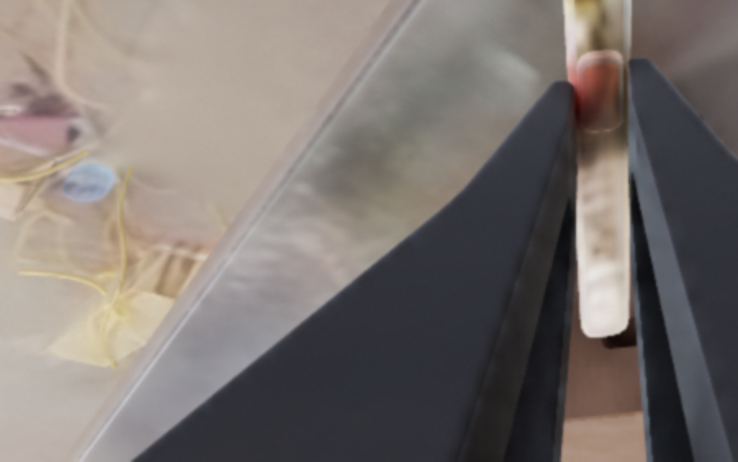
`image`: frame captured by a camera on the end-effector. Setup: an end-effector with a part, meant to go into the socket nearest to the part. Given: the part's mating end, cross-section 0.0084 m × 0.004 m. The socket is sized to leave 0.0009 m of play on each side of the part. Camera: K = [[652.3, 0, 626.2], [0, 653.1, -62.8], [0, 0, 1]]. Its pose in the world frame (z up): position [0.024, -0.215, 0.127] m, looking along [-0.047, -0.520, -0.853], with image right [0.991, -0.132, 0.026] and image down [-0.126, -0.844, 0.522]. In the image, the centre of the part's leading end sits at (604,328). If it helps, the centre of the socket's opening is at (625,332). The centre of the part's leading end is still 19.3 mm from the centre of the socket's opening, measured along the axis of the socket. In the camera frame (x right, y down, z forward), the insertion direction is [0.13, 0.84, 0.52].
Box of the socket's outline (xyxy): [601, 316, 650, 349]
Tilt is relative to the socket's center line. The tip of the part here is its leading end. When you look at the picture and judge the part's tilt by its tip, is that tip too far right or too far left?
The tip is too far left.
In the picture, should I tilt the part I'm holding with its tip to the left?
No
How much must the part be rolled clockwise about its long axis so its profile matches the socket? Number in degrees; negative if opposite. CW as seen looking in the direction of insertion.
7.3
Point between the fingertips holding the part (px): (601,106)
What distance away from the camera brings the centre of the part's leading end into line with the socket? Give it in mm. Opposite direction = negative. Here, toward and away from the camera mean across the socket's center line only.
8
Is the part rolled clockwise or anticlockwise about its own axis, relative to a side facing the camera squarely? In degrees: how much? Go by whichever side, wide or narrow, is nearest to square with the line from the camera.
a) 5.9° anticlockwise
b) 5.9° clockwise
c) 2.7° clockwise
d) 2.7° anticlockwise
a
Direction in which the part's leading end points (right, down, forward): [0.00, 0.88, 0.48]
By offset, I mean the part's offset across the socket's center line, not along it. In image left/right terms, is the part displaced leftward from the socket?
Yes
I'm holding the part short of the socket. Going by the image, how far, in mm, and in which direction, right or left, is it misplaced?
4 mm, left
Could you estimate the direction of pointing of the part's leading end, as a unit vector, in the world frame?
[-0.13, -0.99, 0.05]
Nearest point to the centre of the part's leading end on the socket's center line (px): (612,278)
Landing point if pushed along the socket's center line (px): (619,381)
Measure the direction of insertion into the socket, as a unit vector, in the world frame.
[0.00, -1.00, 0.00]
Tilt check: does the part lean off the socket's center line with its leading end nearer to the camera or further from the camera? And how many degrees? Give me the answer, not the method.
Nearer, 0.7°
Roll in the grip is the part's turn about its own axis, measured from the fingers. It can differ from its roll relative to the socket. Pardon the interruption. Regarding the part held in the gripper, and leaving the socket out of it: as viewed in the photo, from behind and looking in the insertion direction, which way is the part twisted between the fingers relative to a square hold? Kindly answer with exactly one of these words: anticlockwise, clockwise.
anticlockwise
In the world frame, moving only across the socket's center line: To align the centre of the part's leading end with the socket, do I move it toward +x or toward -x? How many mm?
+x, 1 mm
